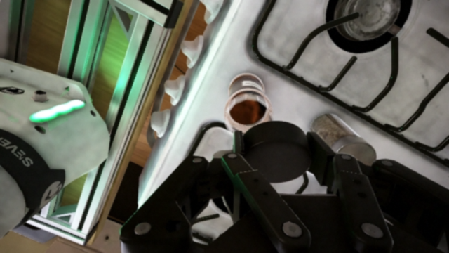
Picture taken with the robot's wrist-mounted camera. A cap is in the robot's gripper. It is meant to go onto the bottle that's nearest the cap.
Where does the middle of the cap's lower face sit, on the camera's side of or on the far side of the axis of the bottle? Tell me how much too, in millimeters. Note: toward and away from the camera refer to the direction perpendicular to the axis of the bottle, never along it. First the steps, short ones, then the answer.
Leading end at (272, 144), bottle at (248, 121)
Gap along the axis ≈ 36.9 mm
Pushed straight on, it lands at (267, 125)
Its miss has a component of 7.6 px away from the camera
Scale that way ≈ 1.01 px/mm
Offset = 7.6 / 1.01 = 7.5 mm
Answer: 7.5 mm to the far side
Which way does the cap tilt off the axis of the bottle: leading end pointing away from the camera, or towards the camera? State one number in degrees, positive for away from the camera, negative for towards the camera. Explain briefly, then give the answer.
If it were straight, the cap would be seen about 29° from end-on
It's seen about 48° from end-on
Its tail end leans 48 - 29 = 19° away from the camera, so its leading end points towards the camera
Answer: -19
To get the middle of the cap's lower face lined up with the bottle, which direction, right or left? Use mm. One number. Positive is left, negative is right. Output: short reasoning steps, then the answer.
Leading end at (272, 144), bottle at (248, 121)
Gap along the axis ≈ 36.9 mm
Pushed straight on, it lands at (267, 125)
Its miss has a component of 17.7 px right
Scale that way ≈ 1.11 px/mm
Offset = 17.7 / 1.11 = 15.9 mm
Answer: +15.9
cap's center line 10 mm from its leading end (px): (274, 155)
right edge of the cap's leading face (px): (307, 141)
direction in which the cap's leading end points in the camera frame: [0.06, -0.69, 0.72]
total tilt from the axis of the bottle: 20 degrees
